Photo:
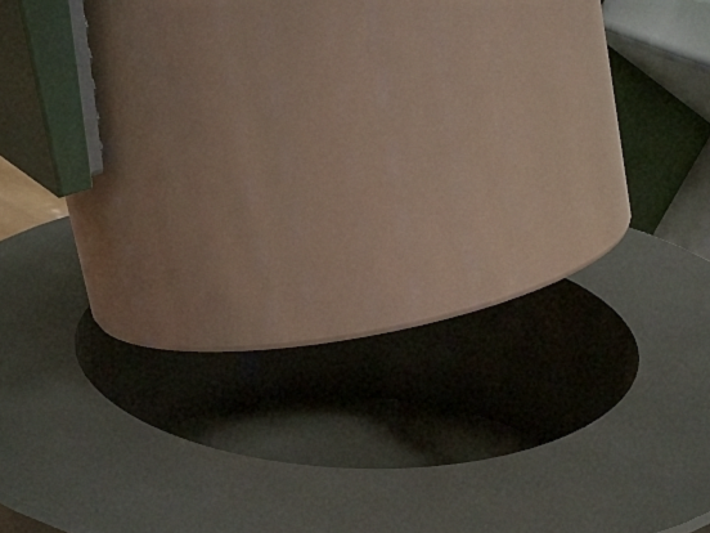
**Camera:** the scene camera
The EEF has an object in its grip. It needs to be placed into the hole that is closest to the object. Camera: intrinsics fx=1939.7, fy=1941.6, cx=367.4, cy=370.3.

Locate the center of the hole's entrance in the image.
(357,335)

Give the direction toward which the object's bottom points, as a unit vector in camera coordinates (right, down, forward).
[0.18, 0.94, 0.30]

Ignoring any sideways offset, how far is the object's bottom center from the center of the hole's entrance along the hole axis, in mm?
10 mm

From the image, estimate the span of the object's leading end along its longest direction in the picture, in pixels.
547 px

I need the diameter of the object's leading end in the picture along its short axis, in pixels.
134 px

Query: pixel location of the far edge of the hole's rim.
(361,233)

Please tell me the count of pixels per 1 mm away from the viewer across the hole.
2.8

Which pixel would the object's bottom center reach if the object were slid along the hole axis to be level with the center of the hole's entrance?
(358,325)

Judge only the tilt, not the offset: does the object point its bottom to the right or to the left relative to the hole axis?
Right

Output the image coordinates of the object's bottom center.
(360,260)

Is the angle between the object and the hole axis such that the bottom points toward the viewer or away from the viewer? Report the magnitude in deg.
Toward, 8 degrees

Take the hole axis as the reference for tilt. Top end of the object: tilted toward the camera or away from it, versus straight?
Away

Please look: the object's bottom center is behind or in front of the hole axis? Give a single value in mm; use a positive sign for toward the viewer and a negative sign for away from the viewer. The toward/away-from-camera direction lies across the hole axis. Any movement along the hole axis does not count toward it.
-4

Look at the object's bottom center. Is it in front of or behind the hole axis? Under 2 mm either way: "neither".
Behind
